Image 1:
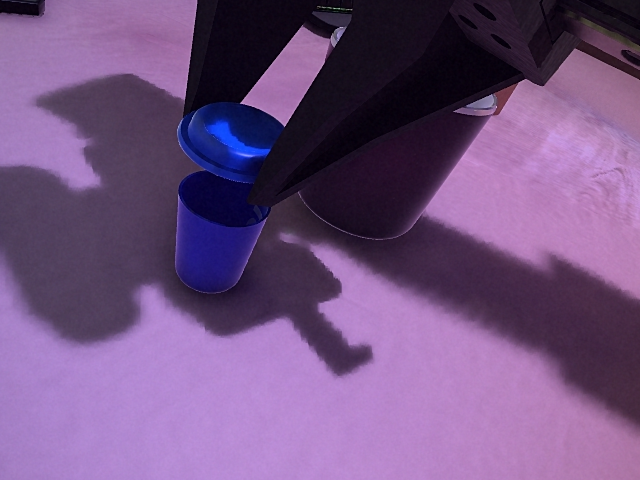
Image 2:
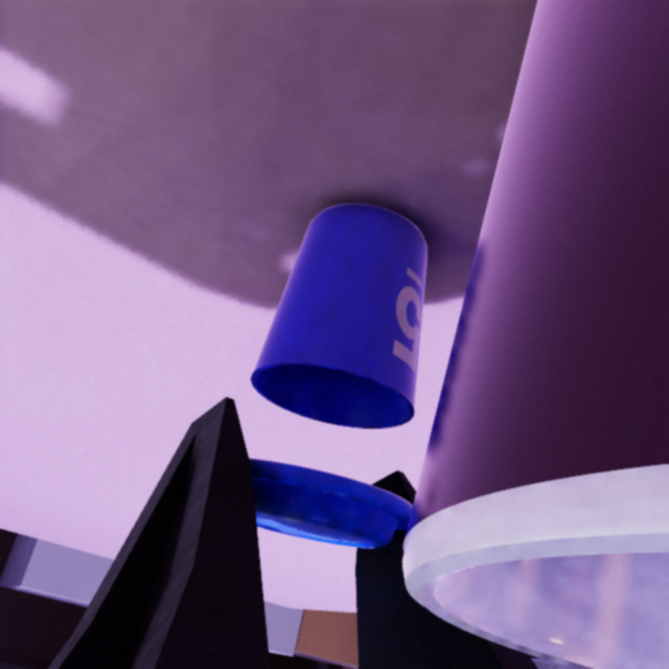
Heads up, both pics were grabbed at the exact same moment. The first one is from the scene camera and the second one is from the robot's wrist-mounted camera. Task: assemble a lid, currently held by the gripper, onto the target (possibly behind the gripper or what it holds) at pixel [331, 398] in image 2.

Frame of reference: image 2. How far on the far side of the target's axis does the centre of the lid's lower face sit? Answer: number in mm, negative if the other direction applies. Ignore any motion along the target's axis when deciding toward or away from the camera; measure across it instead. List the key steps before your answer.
Image 2: leading end at [308, 486], target at [331, 398]
Image 1: leading end at [239, 146], target at [226, 196]
Let g be the gap along the axis, d the offset away from image 2's camera, and s the offset to the right in image 2
s ≈ -0.5 mm
In image 2 it looks 15.6 mm out along the axis: 0.94 g + 0.33 d = 15.6
In image 1 it looks 16.5 mm out along the axis: 0.81 g - 0.57 d - 0.14 s = 16.5
Solving: g = 17.8 mm, d = -3.5 mm
Final answer: -3.5

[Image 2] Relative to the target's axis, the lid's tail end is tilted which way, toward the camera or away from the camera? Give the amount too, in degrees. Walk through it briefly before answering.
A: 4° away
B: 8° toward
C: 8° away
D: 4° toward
If it were straight, the lid would be seen about 77° from end-on
It's seen about 81° from end-on
Its tail end leans 81 - 77 = 4° away from the camera, so its leading end points toward the camera
Final answer: A

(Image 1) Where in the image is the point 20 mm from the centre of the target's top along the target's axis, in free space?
[238, 145]

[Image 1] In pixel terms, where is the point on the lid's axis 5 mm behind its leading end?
[242, 133]

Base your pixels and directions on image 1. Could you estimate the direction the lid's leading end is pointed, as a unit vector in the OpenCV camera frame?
[-0.31, 0.69, 0.65]

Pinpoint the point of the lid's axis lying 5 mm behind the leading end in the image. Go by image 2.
[302, 516]

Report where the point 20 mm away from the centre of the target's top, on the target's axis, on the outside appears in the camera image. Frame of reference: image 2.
[307, 504]

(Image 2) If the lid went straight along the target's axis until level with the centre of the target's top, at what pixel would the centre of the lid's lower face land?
[330, 391]

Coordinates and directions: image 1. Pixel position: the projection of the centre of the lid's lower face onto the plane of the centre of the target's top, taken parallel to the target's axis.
[228, 191]

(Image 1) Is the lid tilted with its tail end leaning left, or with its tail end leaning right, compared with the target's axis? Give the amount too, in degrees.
Left, 1°
